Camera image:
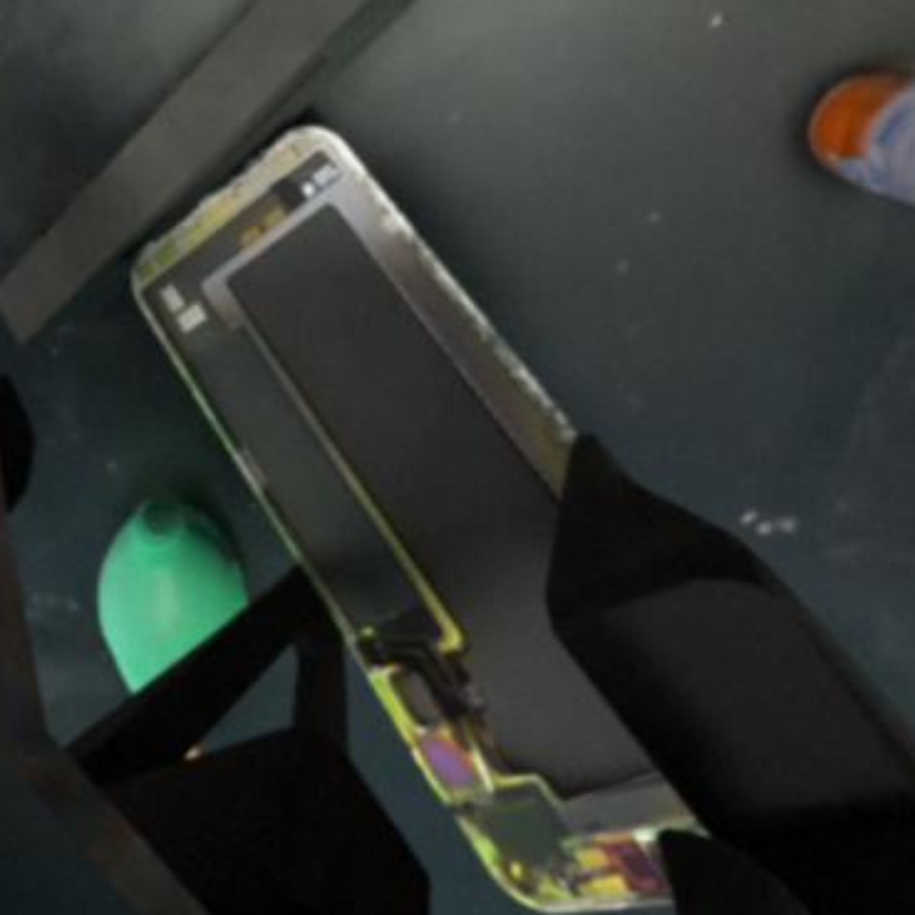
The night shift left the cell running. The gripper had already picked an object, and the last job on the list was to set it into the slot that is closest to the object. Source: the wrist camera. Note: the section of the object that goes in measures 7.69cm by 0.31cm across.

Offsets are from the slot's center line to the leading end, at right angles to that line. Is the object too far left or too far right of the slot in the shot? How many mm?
Left, 5.7 mm

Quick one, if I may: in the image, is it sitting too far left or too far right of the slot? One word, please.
left

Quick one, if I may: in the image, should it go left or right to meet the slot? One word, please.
right

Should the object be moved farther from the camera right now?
No

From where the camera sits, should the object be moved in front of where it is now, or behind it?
in front

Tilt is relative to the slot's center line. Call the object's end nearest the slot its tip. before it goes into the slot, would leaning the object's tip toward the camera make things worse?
yes

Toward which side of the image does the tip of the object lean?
Right

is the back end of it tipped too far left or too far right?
left
